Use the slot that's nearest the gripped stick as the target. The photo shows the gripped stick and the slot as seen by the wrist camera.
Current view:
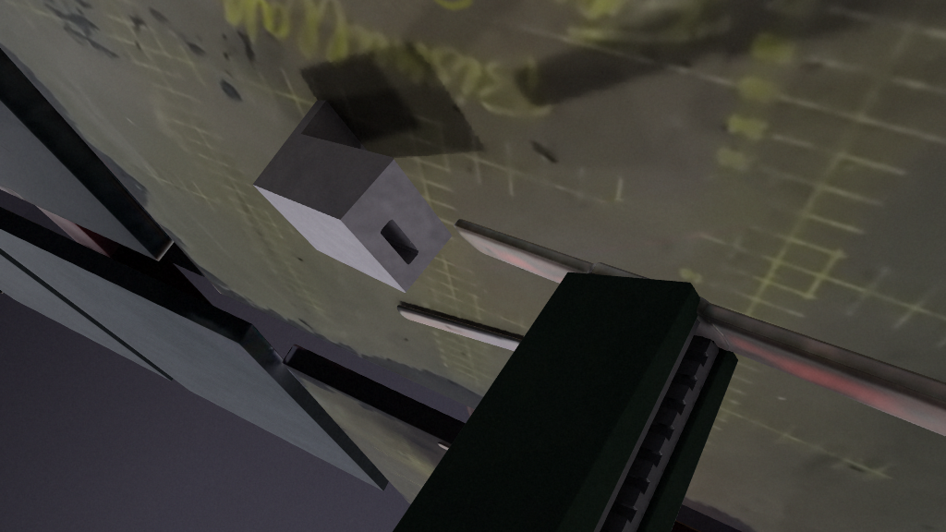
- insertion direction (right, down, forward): [-0.65, -0.26, 0.71]
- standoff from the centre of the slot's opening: 21.7 mm
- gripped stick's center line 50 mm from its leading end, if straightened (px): (645, 295)
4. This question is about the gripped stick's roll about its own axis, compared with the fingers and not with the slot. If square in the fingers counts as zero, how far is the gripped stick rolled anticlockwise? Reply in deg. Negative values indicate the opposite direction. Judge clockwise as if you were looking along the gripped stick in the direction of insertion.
5
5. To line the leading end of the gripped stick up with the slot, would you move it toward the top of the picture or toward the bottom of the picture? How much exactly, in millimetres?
down, 7.4 mm
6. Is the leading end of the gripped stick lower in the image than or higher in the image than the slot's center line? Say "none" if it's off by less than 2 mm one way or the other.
higher
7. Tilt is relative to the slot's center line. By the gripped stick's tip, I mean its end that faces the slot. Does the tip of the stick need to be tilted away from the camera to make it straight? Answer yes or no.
no
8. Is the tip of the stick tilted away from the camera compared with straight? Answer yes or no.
yes
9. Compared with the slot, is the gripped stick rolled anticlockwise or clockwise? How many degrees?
anticlockwise, 5 degrees
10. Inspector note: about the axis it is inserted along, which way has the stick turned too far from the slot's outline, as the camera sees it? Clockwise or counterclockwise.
counterclockwise
